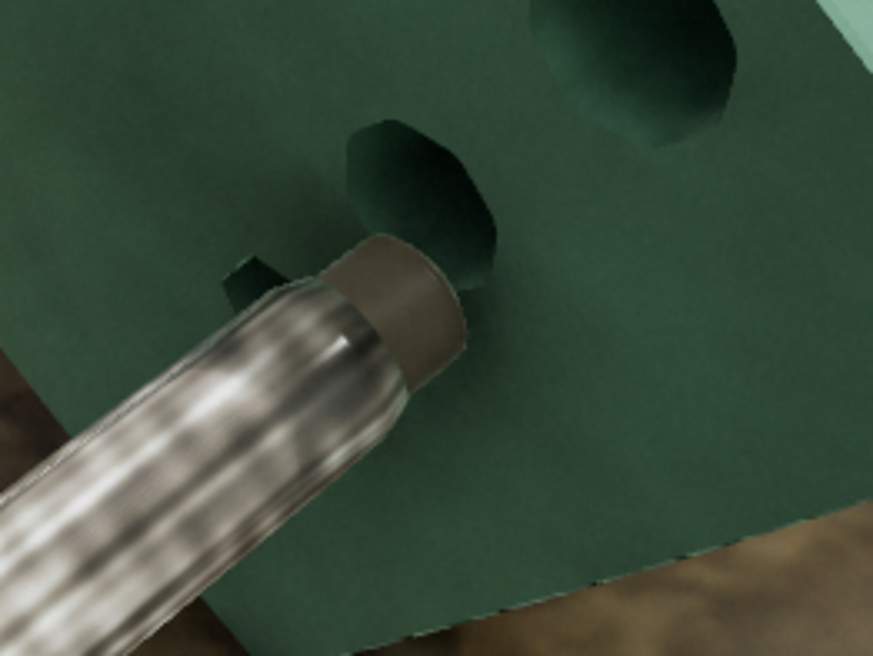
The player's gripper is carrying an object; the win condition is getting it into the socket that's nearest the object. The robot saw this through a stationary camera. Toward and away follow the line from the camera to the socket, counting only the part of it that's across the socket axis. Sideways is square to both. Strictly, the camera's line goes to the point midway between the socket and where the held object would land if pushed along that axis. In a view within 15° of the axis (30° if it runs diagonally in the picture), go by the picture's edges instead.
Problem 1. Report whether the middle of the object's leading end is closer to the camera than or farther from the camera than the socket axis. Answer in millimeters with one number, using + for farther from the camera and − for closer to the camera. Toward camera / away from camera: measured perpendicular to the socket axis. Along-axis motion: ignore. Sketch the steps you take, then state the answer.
Leading end at (430, 283), socket at (417, 208)
Gap along the axis ≈ 1.1 mm
Pushed straight in, it lands at (442, 273)
Its miss has a component of 21.7 px farther from the camera
Scale that way ≈ 10.14 px/mm
Offset = 21.7 / 10.14 = 2.1 mm
=> 2.1
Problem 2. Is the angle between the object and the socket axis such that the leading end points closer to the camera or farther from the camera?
Closer
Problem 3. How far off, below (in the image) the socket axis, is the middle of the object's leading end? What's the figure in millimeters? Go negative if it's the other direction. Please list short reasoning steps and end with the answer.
Leading end at (430, 283), socket at (417, 208)
Gap along the axis ≈ 1.1 mm
Pushed straight in, it lands at (442, 273)
Its miss has a component of 65.8 px down in the image
Scale that way ≈ 17.37 px/mm
Offset = 65.8 / 17.37 = 3.8 mm
=> 3.8
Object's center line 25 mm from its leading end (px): (86, 555)
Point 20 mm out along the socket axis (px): (162, 410)
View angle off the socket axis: 54 degrees
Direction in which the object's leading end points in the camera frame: [0.71, -0.58, 0.39]
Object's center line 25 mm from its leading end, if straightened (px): (110, 552)
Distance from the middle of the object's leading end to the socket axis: 4.4 mm
